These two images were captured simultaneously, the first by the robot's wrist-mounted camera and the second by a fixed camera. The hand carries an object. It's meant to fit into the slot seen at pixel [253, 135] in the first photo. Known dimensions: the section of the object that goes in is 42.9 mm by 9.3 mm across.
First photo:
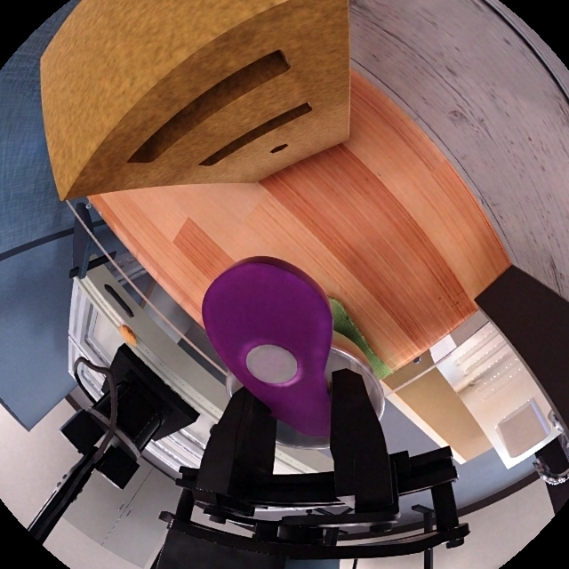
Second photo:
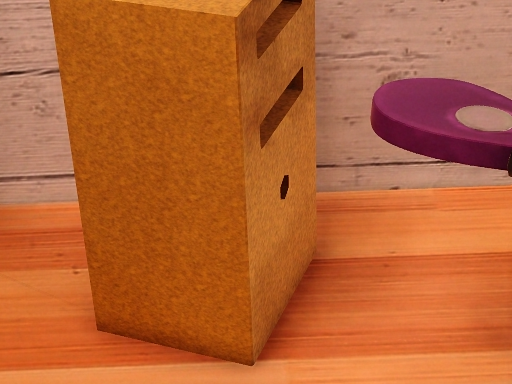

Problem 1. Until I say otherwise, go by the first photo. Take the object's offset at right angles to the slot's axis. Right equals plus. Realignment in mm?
23 mm
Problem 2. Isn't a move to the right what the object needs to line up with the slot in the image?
Yes
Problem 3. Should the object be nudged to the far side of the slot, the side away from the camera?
Yes
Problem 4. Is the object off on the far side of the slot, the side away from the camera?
No
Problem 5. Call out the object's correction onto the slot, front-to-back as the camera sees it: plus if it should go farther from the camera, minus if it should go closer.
+10 mm
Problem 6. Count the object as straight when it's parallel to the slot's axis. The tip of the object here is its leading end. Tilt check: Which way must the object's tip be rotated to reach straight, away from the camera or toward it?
The tip must be rotated 3° away from the camera.
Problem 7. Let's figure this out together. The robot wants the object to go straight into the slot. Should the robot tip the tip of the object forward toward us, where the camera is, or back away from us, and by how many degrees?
Back away from us, 3 degrees.
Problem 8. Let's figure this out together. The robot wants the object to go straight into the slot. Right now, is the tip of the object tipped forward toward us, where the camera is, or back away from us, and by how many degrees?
Forward toward us, 3 degrees.
